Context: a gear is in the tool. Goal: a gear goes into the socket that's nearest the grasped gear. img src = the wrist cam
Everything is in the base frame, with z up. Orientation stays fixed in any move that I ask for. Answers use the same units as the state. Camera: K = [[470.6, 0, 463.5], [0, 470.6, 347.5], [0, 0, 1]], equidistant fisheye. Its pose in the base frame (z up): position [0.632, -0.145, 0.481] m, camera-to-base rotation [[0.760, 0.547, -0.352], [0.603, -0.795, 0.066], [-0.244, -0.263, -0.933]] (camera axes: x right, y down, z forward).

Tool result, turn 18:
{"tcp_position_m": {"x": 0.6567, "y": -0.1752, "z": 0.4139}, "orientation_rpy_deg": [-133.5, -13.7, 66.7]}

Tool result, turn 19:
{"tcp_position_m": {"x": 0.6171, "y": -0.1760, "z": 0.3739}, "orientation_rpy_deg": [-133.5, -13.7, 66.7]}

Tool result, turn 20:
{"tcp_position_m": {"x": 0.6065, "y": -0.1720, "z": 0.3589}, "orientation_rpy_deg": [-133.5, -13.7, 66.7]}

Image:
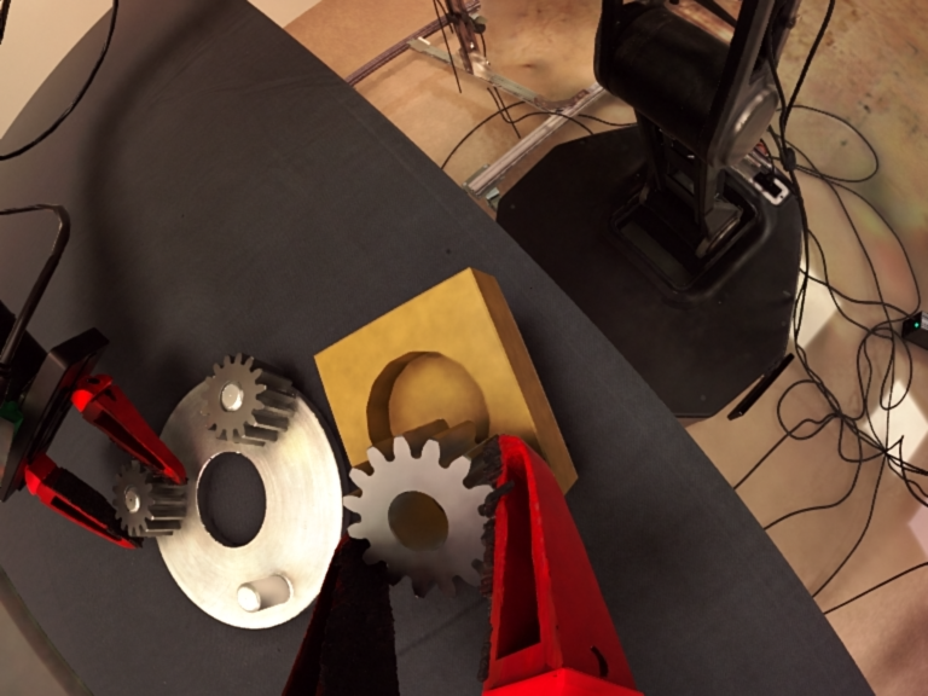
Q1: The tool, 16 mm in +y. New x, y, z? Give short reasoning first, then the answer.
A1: Now at {"x": 0.6065, "y": -0.1720, "z": 0.3589}
Move by {"x": 0.0000, "y": 0.0160, "z": 0.0000}
x: 0.6065 + 0.0000 = 0.6065
y: -0.1720 + 0.0160 = -0.1560
z: 0.3589 + 0.0000 = 0.3589
Final answer: {"x": 0.6065, "y": -0.1560, "z": 0.3589}

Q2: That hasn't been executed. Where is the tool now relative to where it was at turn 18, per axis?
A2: {"x": -0.0502, "y": 0.0032, "z": -0.0550}

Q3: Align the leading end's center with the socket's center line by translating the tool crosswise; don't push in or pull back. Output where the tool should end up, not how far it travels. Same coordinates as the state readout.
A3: {"x": 0.5837, "y": -0.1660, "z": 0.3609}
